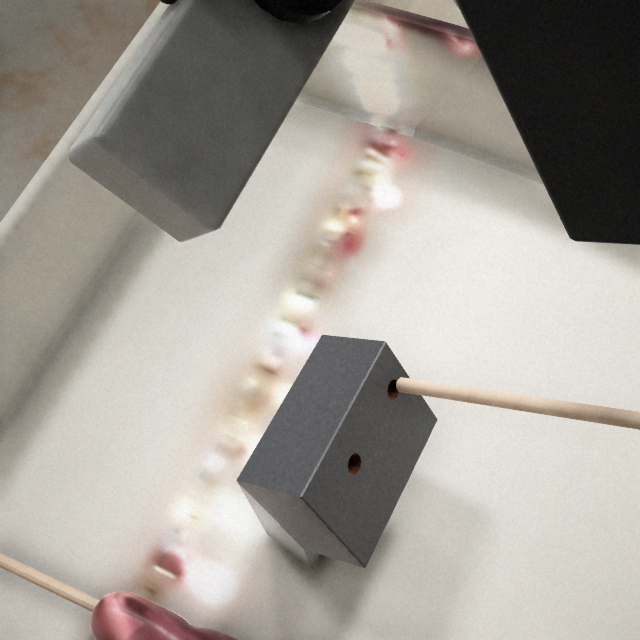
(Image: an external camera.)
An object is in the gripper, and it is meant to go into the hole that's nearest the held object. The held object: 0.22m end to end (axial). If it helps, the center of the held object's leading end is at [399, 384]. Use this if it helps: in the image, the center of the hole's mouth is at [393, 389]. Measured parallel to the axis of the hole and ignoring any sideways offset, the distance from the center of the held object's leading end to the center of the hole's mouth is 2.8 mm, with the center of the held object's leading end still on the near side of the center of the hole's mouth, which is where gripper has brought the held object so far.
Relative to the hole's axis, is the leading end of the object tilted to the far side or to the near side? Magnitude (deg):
near side, 1°
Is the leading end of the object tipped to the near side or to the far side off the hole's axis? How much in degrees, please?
near side, 1°
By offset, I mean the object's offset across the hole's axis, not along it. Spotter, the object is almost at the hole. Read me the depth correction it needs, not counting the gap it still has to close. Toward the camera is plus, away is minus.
-1.5 mm
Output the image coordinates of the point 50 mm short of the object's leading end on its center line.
[567, 410]
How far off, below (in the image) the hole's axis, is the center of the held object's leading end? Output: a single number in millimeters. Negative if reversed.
-1.6
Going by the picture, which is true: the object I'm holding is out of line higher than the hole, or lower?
higher
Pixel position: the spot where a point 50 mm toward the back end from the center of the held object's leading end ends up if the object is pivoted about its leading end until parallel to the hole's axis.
[567, 408]
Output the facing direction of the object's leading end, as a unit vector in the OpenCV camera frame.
[-0.76, -0.08, 0.64]
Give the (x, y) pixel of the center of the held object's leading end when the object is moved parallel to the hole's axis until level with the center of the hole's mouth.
[391, 383]
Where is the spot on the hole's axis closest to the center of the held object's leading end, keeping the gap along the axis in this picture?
[401, 390]
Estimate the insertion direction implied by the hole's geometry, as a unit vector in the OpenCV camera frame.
[-0.76, -0.07, 0.65]
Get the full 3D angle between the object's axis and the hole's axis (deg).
1°
